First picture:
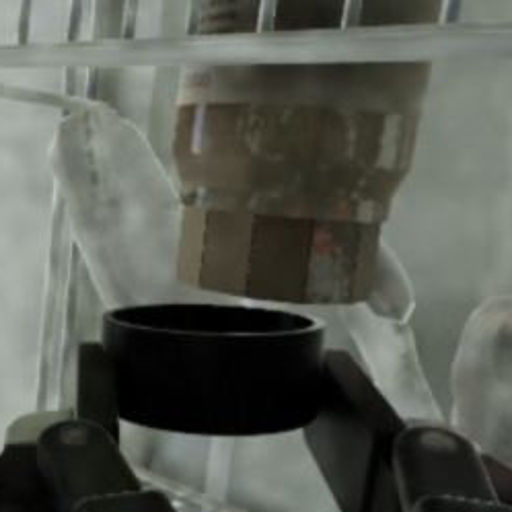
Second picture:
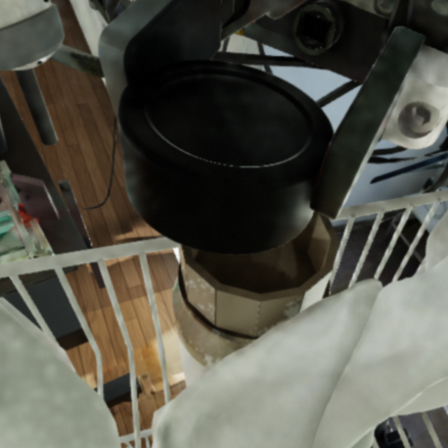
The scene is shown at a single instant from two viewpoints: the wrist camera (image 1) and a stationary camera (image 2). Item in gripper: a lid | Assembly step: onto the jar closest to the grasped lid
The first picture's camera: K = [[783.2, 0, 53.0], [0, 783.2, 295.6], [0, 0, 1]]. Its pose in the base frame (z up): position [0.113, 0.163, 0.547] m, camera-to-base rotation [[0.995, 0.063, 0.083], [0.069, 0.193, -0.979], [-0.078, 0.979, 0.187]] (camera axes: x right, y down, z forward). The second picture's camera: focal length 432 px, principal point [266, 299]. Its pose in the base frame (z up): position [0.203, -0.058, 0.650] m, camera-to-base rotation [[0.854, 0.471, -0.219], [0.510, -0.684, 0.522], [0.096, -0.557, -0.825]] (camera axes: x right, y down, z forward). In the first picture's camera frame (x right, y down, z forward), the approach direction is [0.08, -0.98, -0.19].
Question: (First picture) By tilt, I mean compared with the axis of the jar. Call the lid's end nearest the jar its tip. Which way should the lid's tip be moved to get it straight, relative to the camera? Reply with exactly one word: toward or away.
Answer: toward
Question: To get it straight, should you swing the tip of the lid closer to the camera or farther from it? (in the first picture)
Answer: closer
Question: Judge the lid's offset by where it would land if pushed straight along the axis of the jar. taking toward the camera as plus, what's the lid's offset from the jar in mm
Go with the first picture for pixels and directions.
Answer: +6.4 mm
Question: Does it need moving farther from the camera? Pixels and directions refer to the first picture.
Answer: Yes.
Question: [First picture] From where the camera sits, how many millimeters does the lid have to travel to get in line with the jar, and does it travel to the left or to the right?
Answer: 11.0 mm, to the right
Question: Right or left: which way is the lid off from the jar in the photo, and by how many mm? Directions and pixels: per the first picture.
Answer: Left, 11.0 mm
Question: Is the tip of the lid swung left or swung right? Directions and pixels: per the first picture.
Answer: It's swung left.
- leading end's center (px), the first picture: [210, 317]
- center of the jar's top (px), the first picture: [269, 286]
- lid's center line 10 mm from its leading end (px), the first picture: [208, 365]
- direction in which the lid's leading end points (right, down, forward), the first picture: [0.01, -0.99, -0.12]
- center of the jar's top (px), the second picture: [260, 234]
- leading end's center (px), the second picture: [223, 185]
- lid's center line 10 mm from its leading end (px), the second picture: [228, 150]
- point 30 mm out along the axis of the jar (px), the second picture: [273, 124]
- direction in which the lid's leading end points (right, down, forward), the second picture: [-0.19, 0.58, 0.79]
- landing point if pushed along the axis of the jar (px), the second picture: [223, 206]
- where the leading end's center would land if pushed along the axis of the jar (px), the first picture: [214, 285]
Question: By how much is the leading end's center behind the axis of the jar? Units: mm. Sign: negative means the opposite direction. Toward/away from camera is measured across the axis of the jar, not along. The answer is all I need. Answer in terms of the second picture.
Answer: 8.5
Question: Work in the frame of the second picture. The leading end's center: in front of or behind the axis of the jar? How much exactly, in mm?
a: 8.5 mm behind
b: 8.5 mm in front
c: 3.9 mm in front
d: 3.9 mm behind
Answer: a
